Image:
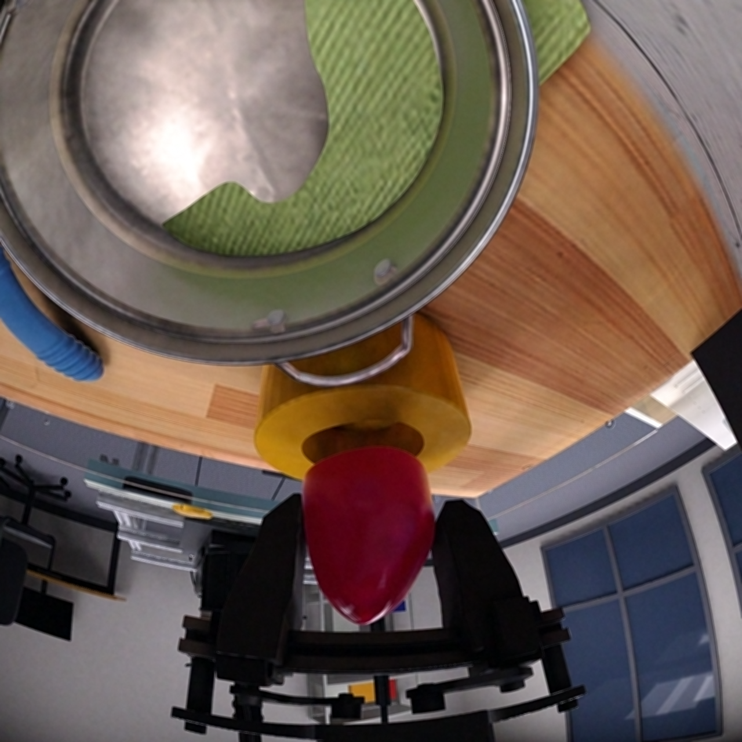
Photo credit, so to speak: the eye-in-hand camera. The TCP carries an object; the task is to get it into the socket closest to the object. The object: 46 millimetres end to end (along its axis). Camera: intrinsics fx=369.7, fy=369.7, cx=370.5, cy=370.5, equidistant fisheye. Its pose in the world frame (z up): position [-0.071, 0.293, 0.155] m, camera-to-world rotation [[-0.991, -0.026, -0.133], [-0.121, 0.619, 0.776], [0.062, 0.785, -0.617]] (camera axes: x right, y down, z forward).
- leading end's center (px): [366, 486]
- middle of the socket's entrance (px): [363, 450]
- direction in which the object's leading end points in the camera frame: [-0.05, -0.57, 0.82]

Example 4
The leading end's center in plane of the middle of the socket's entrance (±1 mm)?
no
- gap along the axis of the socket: 13.7 mm
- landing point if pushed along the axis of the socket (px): [364, 450]

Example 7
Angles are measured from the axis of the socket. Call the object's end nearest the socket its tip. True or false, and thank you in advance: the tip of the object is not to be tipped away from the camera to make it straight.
True

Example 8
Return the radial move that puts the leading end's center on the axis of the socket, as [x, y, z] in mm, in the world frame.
[0.2, -0.3, 0.0]

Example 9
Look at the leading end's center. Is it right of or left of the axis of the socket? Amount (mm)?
right, 0.2 mm

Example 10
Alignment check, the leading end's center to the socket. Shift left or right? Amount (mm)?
left, 0.2 mm
